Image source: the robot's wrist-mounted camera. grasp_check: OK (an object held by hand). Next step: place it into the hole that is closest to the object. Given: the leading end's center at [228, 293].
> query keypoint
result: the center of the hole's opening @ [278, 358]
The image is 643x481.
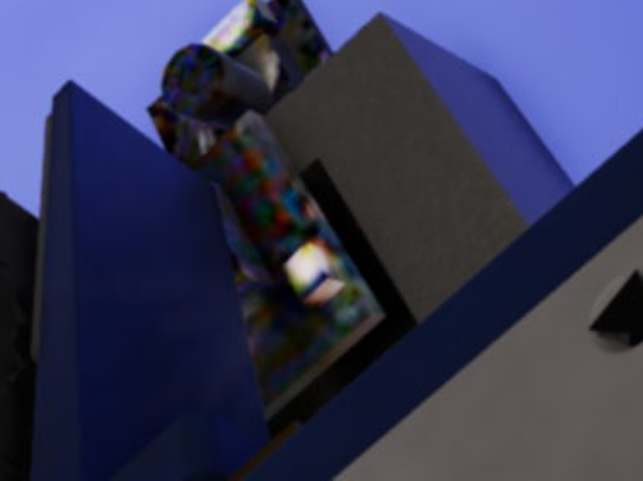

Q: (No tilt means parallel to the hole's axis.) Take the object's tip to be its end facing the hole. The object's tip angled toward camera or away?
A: toward

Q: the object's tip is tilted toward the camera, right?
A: yes

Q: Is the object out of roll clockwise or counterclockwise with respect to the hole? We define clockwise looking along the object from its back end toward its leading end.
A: counterclockwise

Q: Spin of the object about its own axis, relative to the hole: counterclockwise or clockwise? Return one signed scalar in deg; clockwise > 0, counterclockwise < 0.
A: -2

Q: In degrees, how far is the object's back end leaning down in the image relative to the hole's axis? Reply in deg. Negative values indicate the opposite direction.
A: -1

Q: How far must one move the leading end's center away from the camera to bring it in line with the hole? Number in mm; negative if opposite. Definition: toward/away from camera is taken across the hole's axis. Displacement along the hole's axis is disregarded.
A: -10

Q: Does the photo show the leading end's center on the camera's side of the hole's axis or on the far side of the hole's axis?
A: far side

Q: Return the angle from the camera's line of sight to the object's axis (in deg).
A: 39

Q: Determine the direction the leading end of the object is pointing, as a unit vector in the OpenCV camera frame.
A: [0.63, 0.33, 0.70]

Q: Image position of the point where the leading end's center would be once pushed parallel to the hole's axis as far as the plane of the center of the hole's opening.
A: [234, 295]

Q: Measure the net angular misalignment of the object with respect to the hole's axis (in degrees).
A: 2
